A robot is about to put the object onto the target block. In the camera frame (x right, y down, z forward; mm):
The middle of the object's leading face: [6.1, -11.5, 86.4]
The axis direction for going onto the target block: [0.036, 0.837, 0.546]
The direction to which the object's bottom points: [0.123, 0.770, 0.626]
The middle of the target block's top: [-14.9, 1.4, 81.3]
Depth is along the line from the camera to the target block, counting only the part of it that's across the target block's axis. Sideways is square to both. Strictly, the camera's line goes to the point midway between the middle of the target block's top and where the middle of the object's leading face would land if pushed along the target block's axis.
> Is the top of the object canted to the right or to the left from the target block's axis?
Left
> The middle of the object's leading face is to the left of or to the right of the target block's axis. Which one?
Right
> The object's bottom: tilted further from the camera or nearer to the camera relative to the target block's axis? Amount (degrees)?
Further, 6°
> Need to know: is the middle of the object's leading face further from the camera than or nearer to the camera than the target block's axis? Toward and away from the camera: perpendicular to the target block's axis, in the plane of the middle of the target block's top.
Further
